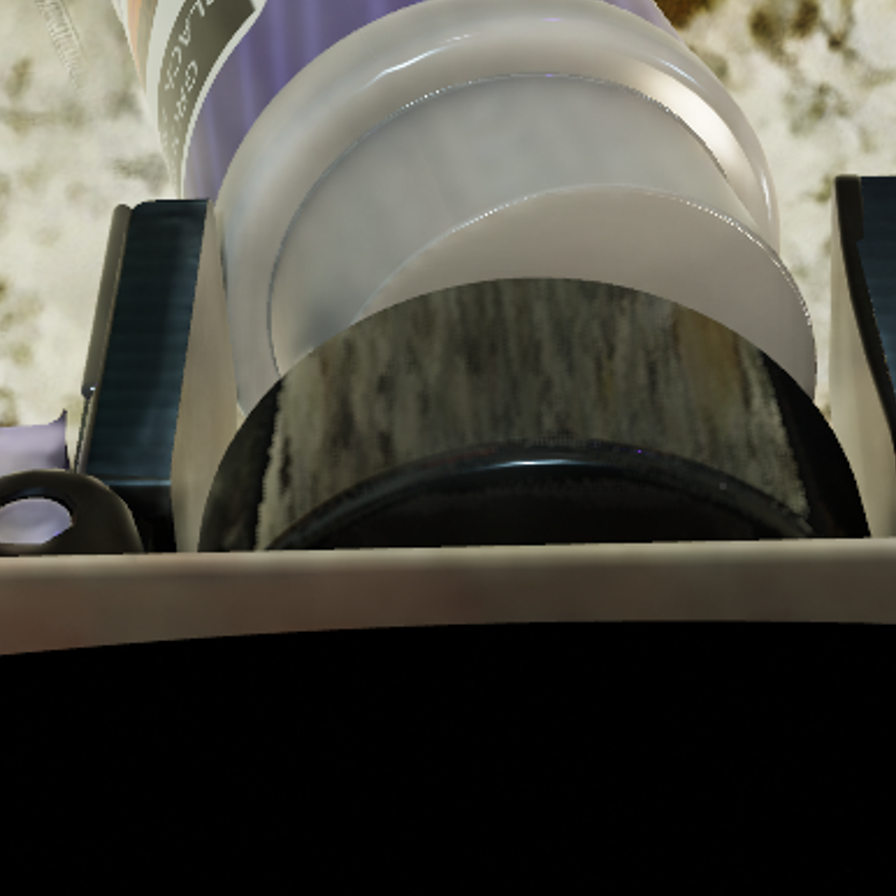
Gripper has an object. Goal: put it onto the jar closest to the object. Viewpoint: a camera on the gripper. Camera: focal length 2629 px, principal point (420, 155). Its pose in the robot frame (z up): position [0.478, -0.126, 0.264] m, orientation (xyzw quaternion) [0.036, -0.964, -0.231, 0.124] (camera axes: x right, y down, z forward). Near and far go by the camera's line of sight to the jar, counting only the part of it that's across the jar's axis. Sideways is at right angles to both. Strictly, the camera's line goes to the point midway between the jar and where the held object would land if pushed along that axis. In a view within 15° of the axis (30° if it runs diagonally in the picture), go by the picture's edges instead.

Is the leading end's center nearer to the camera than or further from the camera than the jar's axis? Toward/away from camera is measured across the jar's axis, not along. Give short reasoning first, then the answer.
Leading end at (532, 574), jar at (571, 417)
Gap along the axis ≈ 19.4 mm
Pushed straight on, it lands at (463, 417)
Its miss has a component of 46.0 px nearer to the camera
Scale that way ≈ 10.99 px/mm
Offset = 46.0 / 10.99 = 4.2 mm
Answer: nearer
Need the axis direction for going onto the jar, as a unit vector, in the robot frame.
[0.00, 0.00, -1.00]
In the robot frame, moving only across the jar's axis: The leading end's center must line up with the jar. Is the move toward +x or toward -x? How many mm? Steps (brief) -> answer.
Move to the right ≈ 7.2 mm, along [-0.87, -0.49, 0.00]
Move further from the camera ≈ 4.2 mm, along [-0.49, 0.87, 0.00]
x: 7.2 × -0.87 + 4.2 × -0.49 = -8.3 mm
Answer: -x, 8.3 mm
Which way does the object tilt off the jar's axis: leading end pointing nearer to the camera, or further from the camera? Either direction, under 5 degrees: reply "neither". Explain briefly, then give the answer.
Leading end at (532, 574)
10 mm back along its center line: (538, 661)
If it were straight, that would be at (573, 667)
The difference has a component of 16.9 px nearer to the camera
At about 12.02 px/mm, that's 16.9 / 12.02 = 1.4 mm
Its back end leans asin(1.4 / 10) = 8° that way, so its leading end points further from the camera
Answer: further
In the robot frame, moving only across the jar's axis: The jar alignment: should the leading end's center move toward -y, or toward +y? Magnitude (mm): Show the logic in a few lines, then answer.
Move to the right ≈ 7.2 mm, along [-0.87, -0.49, 0.00]
Move further from the camera ≈ 4.2 mm, along [-0.49, 0.87, 0.00]
y: 7.2 × -0.49 + 4.2 × 0.87 = 0.1 mm
Answer: +y, 0.1 mm
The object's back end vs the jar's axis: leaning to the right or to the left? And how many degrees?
left, 11 degrees
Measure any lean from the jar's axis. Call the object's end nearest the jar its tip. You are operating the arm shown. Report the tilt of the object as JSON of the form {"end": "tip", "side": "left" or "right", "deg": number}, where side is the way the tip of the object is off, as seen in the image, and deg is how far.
{"end": "tip", "side": "right", "deg": 11}
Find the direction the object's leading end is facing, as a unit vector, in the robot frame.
[-0.23, 0.03, -0.97]
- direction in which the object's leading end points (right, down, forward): [0.00, -0.41, 0.91]
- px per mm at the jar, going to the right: 13.5
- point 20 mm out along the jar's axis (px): (652, 577)
